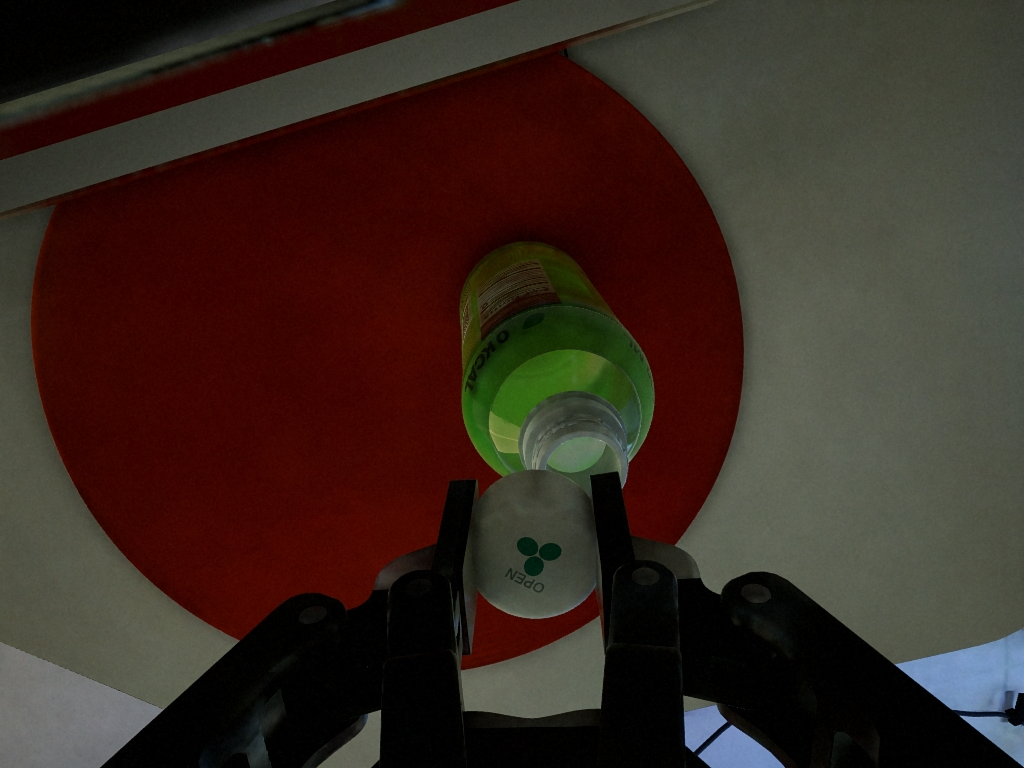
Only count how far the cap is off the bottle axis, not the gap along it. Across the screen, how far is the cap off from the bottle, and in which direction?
15.2 mm to the left

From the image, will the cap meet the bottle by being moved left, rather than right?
No

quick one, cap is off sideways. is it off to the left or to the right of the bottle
to the left

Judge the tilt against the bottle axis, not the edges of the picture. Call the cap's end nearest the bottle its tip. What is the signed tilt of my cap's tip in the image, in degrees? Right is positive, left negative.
5°

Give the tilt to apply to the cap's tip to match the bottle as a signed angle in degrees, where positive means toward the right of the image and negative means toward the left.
-5°

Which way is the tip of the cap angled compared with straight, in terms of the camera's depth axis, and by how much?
Away from the camera, 2°
